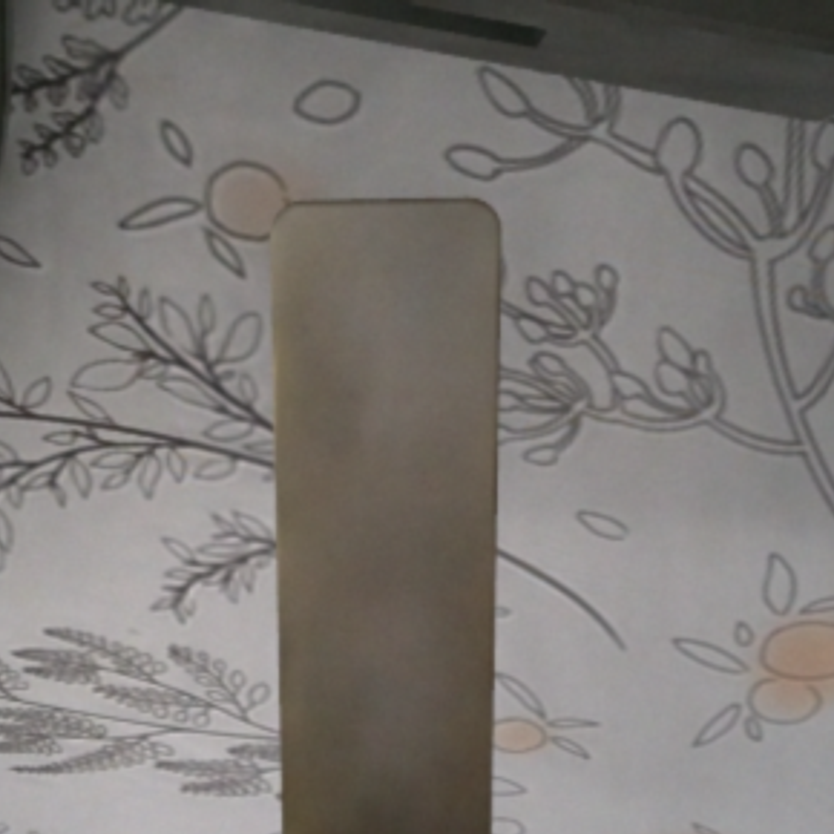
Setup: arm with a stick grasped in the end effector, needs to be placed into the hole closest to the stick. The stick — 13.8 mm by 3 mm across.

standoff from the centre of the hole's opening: 10 mm

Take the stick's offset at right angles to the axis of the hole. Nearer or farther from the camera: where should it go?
nearer
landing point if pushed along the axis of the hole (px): (417, 27)
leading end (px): (384, 200)
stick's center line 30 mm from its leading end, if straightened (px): (294, 670)
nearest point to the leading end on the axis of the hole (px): (371, 193)
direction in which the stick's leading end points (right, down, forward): [-0.02, -0.98, -0.20]

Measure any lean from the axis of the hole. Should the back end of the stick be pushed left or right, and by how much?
Left, 11.3°

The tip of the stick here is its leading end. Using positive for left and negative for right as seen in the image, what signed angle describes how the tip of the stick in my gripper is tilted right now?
11.3°

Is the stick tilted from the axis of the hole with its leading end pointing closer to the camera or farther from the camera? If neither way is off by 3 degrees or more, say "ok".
ok

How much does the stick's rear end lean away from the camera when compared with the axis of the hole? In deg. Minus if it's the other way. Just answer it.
-0.1
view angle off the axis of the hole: 77.5 degrees
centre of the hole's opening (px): (405, 13)
